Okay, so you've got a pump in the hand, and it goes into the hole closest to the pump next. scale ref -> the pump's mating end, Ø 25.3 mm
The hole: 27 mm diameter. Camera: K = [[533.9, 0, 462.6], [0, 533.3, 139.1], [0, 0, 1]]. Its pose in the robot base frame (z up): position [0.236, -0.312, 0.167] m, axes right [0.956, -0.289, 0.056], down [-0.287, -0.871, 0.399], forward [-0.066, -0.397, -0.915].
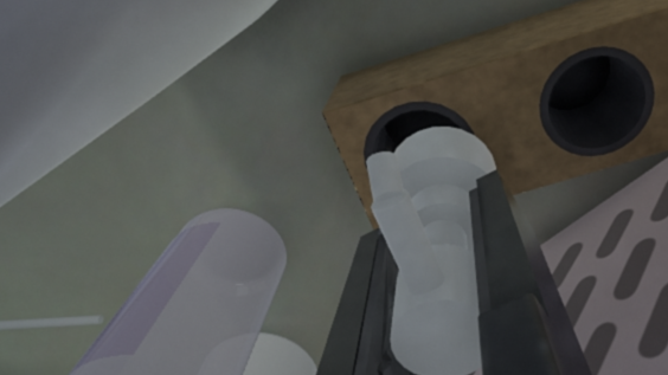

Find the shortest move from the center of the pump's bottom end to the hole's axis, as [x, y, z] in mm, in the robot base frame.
[-6.8, -4.2, 0.0]

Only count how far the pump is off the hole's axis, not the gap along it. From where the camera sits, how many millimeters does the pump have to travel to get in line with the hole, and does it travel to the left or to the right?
5 mm, to the left

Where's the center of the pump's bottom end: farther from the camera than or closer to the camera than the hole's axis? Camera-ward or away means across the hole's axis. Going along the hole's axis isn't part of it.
closer

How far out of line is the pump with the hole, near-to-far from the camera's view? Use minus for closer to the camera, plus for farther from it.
-6 mm

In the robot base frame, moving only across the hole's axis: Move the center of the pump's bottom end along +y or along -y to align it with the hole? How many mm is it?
-y, 4 mm

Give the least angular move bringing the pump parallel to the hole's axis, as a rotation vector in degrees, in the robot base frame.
[1, 1, 0]

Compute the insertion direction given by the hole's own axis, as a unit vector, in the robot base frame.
[0.00, 0.00, -1.00]

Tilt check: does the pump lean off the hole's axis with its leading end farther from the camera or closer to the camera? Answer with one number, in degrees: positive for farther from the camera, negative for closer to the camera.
1

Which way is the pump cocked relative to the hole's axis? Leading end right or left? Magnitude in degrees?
right, 1°
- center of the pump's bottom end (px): [442, 175]
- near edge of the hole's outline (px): [421, 109]
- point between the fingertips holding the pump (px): [447, 236]
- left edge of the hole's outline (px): [371, 156]
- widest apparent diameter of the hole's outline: 98 px
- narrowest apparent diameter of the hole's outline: 89 px
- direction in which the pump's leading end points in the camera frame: [-0.03, -0.39, 0.92]
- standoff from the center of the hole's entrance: 23 mm
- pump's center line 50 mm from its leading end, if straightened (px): [449, 332]
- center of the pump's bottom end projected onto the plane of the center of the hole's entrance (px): [440, 135]
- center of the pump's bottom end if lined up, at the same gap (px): [420, 198]
